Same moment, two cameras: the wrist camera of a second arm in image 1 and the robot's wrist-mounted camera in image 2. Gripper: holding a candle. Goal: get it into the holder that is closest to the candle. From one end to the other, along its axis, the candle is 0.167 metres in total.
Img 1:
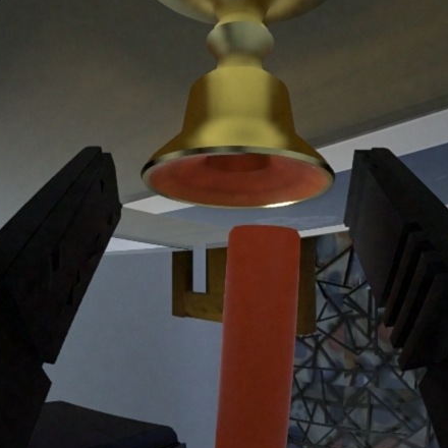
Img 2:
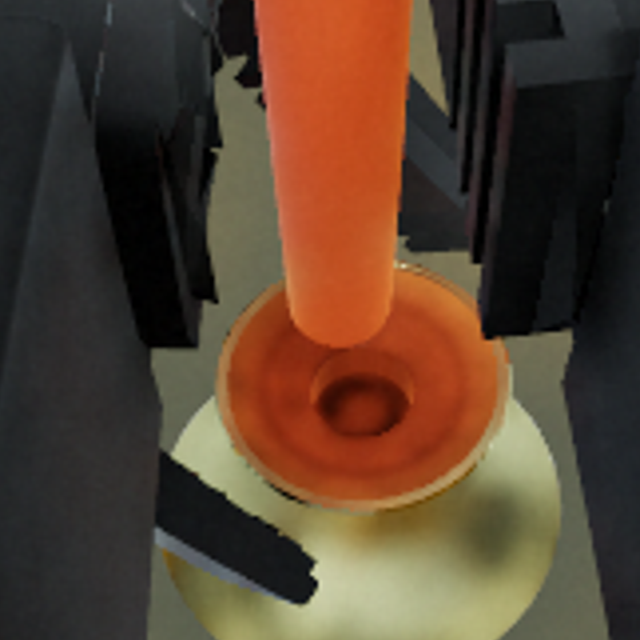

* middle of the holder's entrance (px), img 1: (237, 187)
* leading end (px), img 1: (265, 229)
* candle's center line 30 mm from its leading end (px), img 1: (253, 410)
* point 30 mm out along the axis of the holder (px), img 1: (236, 356)
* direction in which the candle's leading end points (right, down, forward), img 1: [0.06, -0.94, 0.34]
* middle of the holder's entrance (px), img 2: (362, 378)
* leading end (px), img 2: (340, 304)
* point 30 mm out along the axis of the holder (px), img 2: (364, 277)
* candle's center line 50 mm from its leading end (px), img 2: (335, 93)
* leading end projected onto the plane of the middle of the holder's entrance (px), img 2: (340, 331)
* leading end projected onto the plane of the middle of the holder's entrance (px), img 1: (264, 178)
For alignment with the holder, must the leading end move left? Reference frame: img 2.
no
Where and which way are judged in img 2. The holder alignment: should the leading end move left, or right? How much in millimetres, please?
right, 2.6 mm
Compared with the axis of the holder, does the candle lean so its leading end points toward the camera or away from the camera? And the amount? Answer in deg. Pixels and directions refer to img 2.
away, 4°
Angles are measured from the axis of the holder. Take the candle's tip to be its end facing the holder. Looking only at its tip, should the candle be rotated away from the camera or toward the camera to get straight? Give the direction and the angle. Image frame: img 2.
Toward the camera, 4°
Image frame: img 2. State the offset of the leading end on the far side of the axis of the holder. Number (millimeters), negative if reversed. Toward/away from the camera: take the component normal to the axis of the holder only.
6.5
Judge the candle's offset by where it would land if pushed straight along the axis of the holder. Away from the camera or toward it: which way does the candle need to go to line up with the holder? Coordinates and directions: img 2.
toward
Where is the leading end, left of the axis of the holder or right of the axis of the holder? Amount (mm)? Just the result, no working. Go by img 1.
right, 4.6 mm
